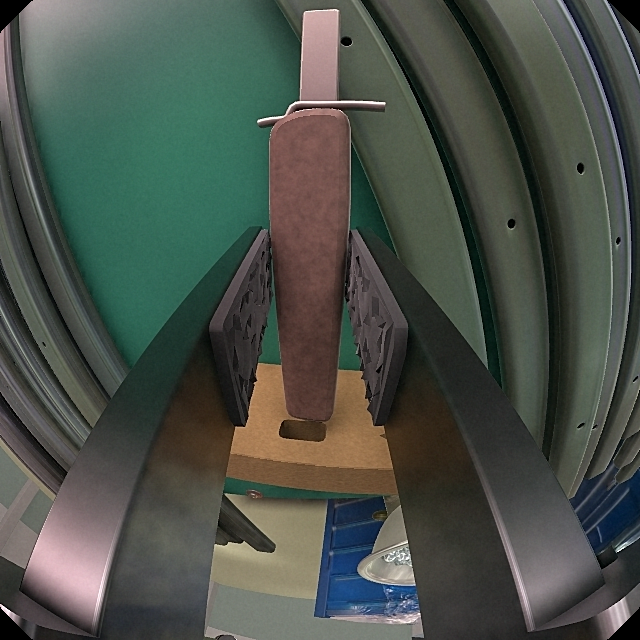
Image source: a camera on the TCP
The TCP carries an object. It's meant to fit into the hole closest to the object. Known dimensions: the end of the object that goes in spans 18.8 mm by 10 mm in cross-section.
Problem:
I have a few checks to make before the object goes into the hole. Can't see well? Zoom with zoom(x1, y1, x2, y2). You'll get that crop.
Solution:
zoom(180, 270, 410, 500)
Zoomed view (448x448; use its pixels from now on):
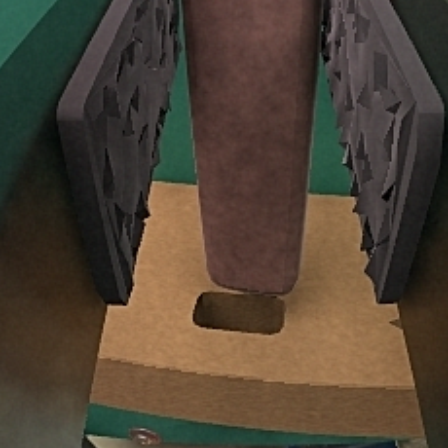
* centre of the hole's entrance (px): (239, 312)
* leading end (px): (254, 280)
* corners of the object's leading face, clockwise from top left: (223, 260), (295, 270), (288, 302), (211, 290)
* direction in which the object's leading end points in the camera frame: [-0.02, 0.89, 0.46]
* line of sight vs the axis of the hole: 40.0°
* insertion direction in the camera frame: [-0.01, 0.88, 0.48]
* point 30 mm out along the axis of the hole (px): (234, 204)
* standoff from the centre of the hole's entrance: 9.6 mm
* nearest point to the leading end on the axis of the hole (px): (237, 282)
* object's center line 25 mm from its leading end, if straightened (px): (253, 183)
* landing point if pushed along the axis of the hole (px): (255, 311)
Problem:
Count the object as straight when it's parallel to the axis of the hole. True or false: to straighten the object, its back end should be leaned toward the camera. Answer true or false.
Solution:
true
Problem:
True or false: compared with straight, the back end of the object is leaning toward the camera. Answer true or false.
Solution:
false
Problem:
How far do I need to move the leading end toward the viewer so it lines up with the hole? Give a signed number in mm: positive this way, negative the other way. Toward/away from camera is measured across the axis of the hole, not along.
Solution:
0.3
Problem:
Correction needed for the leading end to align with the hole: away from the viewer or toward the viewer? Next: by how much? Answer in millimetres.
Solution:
toward, 0.3 mm
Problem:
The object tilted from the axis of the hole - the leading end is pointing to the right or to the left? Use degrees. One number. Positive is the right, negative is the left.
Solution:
-0.5
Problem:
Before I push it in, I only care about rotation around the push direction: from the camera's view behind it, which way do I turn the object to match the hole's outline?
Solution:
Counterclockwise
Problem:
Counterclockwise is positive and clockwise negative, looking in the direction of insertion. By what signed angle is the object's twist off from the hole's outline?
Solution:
-4.0°
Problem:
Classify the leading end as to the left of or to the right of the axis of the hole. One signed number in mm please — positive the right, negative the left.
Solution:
3.4
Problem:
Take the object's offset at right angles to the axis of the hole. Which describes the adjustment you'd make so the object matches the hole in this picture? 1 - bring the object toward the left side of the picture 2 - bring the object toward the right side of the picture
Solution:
1
